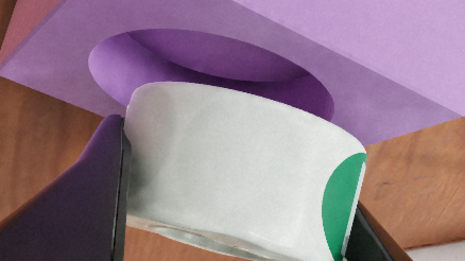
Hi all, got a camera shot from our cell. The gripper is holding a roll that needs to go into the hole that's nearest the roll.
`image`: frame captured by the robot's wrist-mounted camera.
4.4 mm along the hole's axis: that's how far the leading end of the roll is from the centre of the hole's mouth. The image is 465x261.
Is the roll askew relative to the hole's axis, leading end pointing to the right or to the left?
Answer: right

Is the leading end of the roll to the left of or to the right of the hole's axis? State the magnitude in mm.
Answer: right, 10 mm

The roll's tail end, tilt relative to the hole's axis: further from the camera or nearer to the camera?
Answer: further

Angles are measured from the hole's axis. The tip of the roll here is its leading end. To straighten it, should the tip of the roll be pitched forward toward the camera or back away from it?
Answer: The tip should be pitched back away from the camera.

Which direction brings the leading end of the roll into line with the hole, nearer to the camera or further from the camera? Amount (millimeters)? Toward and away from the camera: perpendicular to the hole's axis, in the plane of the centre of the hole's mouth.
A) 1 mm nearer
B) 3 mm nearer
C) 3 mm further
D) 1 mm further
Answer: B

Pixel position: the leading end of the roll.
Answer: (249, 124)

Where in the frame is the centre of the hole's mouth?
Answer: (210, 92)

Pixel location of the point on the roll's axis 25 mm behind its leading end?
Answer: (219, 232)

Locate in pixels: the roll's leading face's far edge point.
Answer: (242, 147)

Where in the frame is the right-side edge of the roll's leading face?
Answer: (365, 156)

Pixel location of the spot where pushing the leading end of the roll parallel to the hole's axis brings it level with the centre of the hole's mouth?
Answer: (252, 106)
